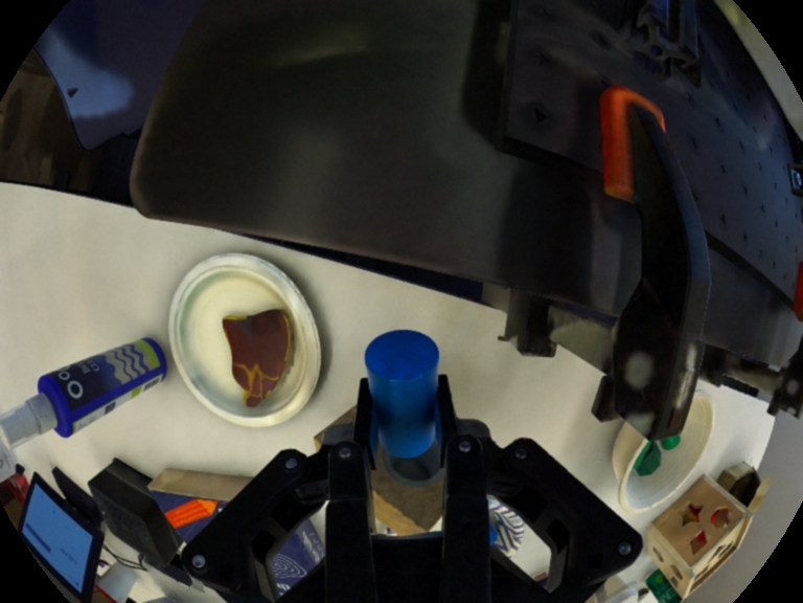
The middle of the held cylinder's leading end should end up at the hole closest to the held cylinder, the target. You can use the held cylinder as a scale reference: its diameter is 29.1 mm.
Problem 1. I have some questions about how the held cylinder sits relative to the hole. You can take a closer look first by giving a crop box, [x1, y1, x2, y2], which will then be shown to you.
[320, 320, 540, 540]
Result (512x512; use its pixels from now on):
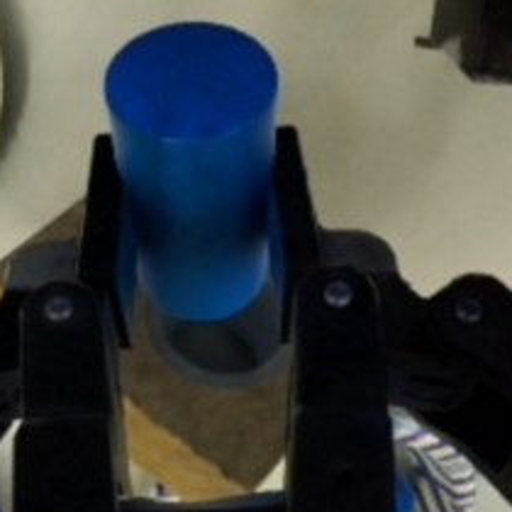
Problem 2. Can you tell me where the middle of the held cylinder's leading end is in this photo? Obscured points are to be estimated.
(202, 266)
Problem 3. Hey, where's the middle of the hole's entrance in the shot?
(224, 317)
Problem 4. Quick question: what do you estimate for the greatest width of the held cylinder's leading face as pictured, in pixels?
128
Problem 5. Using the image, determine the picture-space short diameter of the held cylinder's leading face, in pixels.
106
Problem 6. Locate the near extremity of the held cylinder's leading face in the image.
(185, 320)
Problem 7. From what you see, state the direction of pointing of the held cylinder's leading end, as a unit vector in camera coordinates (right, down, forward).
[0.05, 0.83, 0.56]
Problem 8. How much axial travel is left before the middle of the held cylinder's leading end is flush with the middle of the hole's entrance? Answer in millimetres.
21 mm
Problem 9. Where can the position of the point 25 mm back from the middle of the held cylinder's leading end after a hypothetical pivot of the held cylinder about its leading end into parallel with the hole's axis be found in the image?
(217, 202)
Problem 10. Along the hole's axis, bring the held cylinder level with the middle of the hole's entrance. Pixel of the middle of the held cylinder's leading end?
(192, 307)
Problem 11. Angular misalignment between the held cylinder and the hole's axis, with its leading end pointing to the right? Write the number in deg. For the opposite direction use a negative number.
9
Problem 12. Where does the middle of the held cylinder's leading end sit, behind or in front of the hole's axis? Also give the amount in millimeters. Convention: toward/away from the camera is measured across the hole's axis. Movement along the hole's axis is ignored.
0 mm
